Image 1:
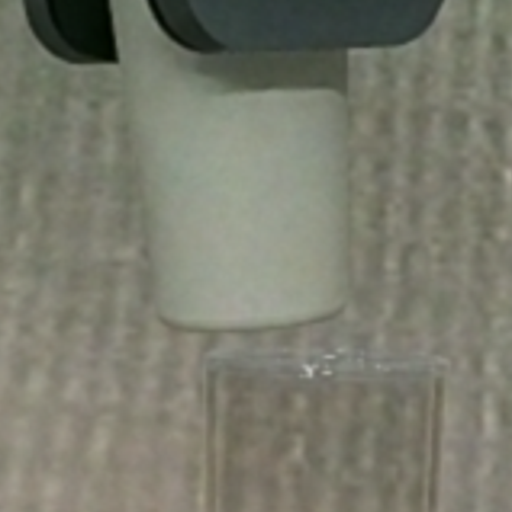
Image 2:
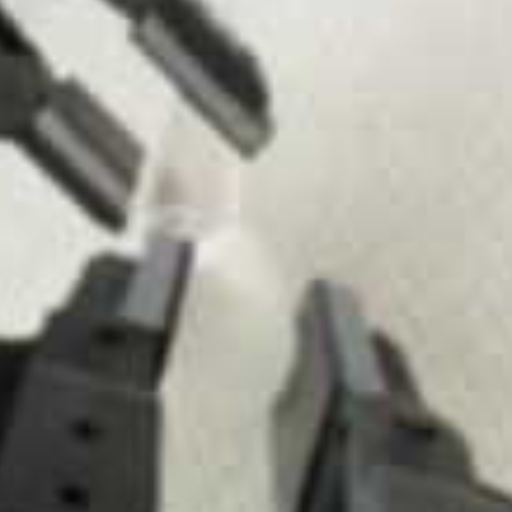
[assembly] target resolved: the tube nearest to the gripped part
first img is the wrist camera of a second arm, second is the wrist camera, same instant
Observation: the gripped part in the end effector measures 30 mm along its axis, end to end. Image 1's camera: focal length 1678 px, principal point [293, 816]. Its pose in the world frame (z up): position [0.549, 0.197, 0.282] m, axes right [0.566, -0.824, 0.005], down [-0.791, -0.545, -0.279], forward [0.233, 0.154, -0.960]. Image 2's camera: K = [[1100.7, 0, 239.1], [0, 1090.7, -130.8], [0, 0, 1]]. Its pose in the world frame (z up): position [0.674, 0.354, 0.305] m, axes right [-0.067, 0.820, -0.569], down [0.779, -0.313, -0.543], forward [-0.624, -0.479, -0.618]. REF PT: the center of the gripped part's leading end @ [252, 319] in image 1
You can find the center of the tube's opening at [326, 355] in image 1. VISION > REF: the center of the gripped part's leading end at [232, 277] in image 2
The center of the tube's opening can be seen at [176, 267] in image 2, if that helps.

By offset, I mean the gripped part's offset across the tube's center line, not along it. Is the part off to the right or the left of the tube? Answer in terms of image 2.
It's off to the right.
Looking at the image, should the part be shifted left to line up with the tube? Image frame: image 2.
Yes
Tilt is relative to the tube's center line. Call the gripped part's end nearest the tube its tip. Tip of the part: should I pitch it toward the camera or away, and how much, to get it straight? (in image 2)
Toward, 7°
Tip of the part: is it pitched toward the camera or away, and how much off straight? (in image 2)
Away, 7°
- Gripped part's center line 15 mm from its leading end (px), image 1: [239, 131]
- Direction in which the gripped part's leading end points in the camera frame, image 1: [0.06, 0.91, 0.41]
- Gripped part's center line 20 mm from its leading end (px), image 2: [229, 321]
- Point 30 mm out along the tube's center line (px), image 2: [161, 362]
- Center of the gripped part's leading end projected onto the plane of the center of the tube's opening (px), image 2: [232, 271]
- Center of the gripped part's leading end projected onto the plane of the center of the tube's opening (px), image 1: [252, 347]
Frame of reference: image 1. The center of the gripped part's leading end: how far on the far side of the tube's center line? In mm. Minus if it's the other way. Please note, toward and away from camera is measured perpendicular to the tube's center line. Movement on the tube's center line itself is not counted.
+6.9
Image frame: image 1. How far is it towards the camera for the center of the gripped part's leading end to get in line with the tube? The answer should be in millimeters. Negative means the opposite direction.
+6.9
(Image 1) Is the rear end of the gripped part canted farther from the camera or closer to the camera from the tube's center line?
Closer
